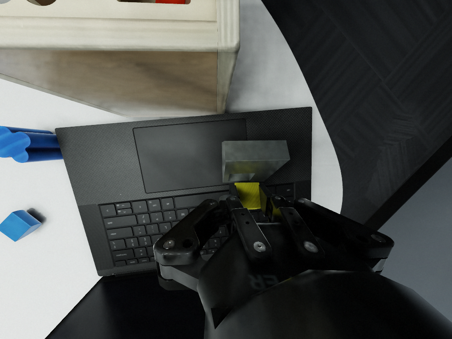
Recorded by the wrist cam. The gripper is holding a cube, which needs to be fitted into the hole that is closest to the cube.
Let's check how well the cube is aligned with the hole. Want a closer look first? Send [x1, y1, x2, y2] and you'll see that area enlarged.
[190, 140, 290, 240]
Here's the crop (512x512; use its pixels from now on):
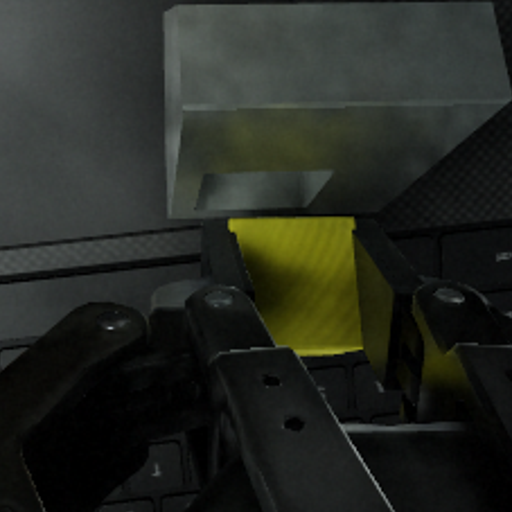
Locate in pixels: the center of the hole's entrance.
(259, 192)
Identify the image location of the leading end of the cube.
(280, 230)
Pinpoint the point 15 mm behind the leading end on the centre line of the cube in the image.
(284, 291)
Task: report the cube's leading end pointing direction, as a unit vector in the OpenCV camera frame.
[-0.02, -0.95, 0.31]
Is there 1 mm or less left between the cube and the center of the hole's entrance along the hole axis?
no
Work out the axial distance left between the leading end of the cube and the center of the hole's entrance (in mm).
8.8
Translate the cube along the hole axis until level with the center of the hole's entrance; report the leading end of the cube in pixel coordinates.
(277, 196)
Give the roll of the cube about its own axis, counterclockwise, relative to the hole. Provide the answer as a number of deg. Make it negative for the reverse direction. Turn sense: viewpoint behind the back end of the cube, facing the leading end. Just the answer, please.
0.6
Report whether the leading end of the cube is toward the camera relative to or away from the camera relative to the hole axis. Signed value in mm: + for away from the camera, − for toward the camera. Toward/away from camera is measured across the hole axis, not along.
5.1
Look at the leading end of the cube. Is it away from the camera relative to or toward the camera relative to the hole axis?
away
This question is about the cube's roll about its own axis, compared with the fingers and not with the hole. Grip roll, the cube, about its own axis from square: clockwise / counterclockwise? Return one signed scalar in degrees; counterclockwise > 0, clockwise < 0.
0.1
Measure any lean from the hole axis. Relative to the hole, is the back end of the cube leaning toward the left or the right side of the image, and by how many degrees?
Toward the left side, 1.7 degrees
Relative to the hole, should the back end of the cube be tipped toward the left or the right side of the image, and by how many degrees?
Toward the right side, 1.7 degrees
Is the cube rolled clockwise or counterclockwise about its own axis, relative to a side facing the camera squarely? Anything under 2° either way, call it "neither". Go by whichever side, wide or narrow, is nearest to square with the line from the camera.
clockwise
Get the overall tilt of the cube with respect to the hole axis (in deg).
2.2
